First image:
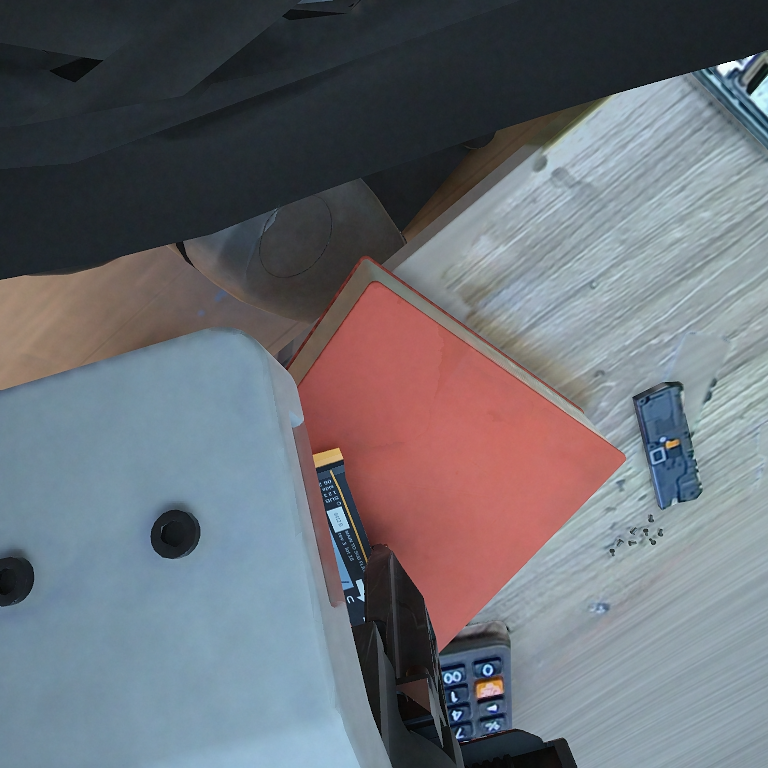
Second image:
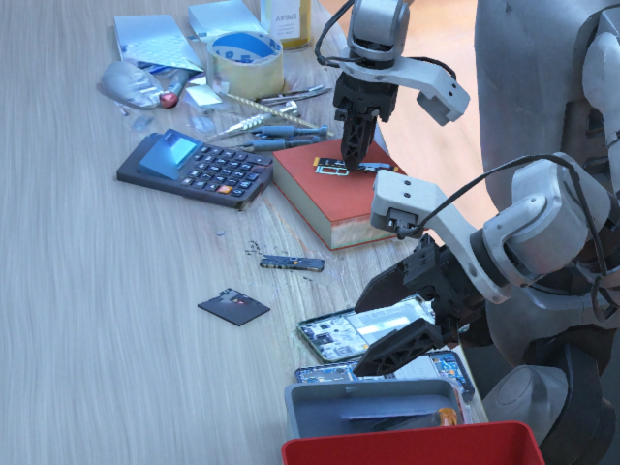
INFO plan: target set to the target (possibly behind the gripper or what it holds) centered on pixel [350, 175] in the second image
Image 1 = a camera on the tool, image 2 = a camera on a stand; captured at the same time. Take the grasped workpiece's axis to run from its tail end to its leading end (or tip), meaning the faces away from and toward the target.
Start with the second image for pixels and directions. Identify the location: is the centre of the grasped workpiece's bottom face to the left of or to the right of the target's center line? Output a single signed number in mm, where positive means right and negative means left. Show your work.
Leading end at (354, 167), target at (350, 175)
Gap along the axis ≈ 4.3 mm
Pushed straight on, it lands at (354, 171)
Its miss has a component of 4.7 px right
Scale that way ≈ 0.92 px/mm
Offset = 4.7 / 0.92 = 5.1 mm
Final answer: +5.1
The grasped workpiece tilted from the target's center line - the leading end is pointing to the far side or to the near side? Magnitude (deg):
0°
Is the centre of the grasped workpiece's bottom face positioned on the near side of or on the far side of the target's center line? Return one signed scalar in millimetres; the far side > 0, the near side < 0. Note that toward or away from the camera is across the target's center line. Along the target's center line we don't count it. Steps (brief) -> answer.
The second image: leading end at (354, 167), target at (350, 175)
The first image: leading end at (348, 553), target at (375, 543)
Let g be the gap along the axis, d the offset away from the second image's camera, and s the offset to the right in the second image
s ≈ 5.1 mm
In the second image it looks 8.1 mm out along the axis: 0.87 g + 0.49 d = 8.1
In the first image it looks -10.1 mm across the axis (right is positive): -0.92 d - 0.39 s = -10.1
Solving: g = 4.3 mm, d = 8.8 mm
Final answer: +8.8
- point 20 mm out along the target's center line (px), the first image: (381, 583)
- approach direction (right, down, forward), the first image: [-0.11, -0.42, 0.90]
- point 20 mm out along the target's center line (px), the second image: (350, 158)
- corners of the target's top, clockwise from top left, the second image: (271, 151), (367, 132), (432, 199), (331, 221)
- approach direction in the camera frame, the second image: [0.00, 0.85, 0.52]
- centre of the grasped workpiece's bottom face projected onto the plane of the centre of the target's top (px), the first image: (348, 545)
